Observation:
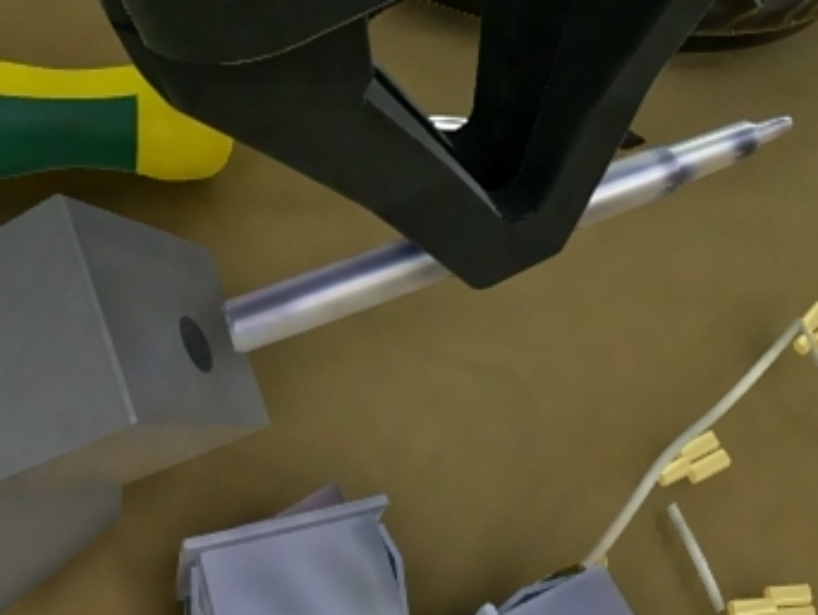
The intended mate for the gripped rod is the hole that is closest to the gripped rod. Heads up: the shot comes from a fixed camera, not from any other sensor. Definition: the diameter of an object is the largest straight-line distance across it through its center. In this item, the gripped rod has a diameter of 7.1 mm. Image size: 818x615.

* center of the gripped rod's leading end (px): (227, 329)
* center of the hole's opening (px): (196, 344)
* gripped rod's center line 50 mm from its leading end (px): (559, 208)
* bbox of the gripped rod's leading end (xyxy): [218, 303, 236, 355]
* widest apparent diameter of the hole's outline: 61 px
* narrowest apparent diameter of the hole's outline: 23 px
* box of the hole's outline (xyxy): [179, 316, 212, 372]

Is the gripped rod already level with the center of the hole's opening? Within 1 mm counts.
no
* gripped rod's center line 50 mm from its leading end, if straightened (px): (576, 162)
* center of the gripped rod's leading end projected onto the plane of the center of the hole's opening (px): (197, 343)

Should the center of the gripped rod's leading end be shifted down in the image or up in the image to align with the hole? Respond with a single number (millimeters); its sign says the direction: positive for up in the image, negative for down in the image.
0

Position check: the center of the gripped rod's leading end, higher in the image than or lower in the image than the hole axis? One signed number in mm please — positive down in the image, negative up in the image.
0

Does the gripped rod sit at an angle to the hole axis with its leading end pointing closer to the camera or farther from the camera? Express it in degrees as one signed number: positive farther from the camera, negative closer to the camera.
-23.9

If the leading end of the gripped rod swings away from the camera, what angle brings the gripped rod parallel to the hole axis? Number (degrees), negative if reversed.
23.9

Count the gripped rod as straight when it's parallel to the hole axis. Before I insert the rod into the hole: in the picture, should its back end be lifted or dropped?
Lifted

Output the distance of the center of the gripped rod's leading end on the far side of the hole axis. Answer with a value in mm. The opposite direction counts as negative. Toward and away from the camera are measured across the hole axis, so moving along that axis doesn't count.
0
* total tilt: 24.5 deg
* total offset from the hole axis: 0 mm
